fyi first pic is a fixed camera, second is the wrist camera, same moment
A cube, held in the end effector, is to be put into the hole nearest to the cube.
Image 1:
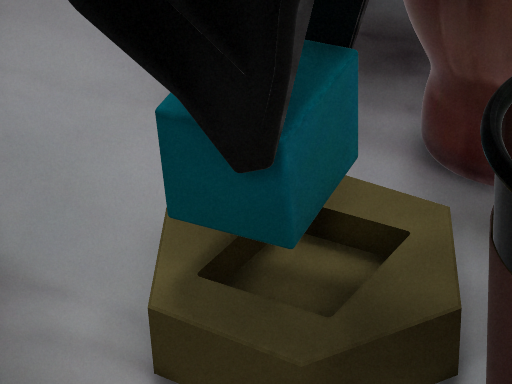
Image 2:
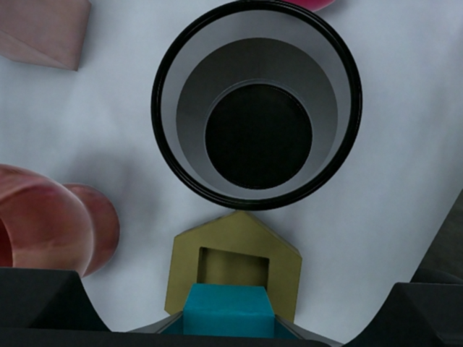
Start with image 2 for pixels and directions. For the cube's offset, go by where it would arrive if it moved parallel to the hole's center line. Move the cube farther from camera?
No
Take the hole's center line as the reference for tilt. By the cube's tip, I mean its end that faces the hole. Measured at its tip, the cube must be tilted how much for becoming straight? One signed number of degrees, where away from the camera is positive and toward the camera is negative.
-4°
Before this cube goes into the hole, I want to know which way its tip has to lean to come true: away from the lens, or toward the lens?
Toward the lens
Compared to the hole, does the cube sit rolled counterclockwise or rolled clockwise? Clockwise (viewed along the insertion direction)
Counterclockwise
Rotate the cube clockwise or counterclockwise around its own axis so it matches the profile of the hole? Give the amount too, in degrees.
Clockwise, 4°
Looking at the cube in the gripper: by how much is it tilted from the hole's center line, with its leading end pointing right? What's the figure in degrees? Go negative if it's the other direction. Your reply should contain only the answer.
-8
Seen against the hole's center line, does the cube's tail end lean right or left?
Right
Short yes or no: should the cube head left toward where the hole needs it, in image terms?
Yes
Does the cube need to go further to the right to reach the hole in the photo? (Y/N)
N
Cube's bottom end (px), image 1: x=264, y=188
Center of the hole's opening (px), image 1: x=305, y=253
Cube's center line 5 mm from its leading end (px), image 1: x=263, y=175
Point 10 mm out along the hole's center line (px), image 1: x=304, y=225
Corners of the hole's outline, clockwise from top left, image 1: x=195, y=274, x=286, y=192, x=411, y=232, x=327, y=322
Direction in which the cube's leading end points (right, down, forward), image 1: [0.08, 0.75, 0.66]
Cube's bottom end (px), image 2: x=228, y=317
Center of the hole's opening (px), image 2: x=231, y=285
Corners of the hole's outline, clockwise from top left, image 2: x=200, y=246, x=272, y=258, x=263, y=324, x=191, y=310
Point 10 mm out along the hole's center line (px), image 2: x=229, y=290
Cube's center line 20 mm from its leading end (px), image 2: x=229, y=334
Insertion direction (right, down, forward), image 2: [0.11, 0.03, 0.99]
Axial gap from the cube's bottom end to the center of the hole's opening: 20 mm
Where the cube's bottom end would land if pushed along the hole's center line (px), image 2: x=231, y=303
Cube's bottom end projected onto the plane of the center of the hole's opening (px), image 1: x=266, y=244
